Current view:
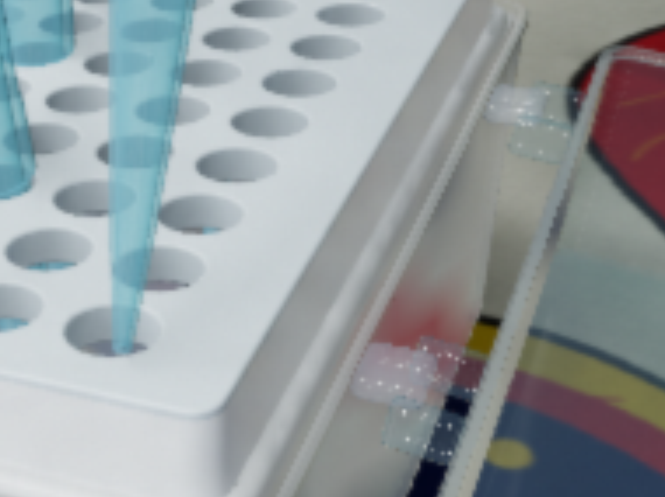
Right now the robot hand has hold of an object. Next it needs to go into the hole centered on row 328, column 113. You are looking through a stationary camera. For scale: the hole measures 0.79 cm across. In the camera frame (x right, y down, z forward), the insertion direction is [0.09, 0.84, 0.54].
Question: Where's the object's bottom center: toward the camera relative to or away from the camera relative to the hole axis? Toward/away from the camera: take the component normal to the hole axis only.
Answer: toward
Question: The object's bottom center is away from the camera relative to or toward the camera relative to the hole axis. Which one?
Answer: toward
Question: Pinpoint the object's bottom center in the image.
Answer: (122, 348)
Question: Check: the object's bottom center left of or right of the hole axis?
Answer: right
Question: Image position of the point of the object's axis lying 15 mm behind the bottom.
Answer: (137, 177)
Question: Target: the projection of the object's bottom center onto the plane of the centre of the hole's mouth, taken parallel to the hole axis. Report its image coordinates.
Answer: (123, 365)
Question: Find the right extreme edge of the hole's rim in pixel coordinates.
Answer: (161, 326)
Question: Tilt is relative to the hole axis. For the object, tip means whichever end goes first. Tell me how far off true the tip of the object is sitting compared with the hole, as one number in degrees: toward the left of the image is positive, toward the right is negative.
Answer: 6°
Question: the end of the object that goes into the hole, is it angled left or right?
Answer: left
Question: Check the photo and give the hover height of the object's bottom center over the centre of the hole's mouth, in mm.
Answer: 1.6
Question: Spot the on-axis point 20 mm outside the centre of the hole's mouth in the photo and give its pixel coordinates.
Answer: (103, 101)
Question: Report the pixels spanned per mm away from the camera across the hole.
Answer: 6.6
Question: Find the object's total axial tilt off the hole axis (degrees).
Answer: 6
